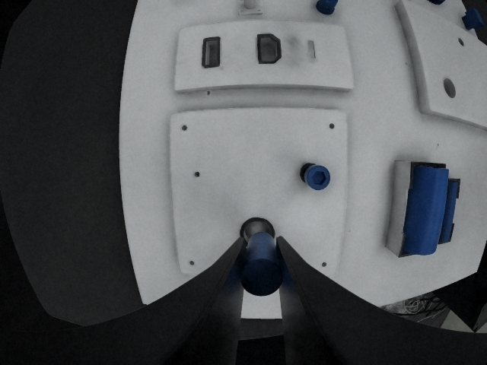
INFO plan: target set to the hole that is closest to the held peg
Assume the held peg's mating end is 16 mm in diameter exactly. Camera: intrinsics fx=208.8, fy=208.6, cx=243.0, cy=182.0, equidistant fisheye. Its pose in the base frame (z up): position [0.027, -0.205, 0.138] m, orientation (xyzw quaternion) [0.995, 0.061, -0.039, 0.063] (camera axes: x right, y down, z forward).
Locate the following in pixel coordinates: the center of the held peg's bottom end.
(261, 244)

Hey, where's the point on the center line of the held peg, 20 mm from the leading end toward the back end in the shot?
(261, 254)

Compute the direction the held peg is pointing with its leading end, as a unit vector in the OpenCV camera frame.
[0.09, 0.04, 0.99]

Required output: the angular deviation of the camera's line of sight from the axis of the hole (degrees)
21

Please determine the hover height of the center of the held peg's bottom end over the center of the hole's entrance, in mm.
6.5

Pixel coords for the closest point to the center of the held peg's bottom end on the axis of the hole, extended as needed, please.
(257, 238)

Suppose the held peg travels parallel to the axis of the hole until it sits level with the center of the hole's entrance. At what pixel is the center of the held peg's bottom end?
(261, 240)

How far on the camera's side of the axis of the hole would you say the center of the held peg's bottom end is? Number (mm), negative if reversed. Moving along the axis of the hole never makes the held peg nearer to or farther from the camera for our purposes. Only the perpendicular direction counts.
-4.0

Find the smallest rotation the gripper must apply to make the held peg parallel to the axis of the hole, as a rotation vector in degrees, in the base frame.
[9, 2, 0]

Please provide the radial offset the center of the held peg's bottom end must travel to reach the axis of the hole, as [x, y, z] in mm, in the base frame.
[-3.1, 3.7, 0.0]

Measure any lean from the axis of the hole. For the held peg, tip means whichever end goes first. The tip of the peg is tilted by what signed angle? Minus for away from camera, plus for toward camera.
-9°
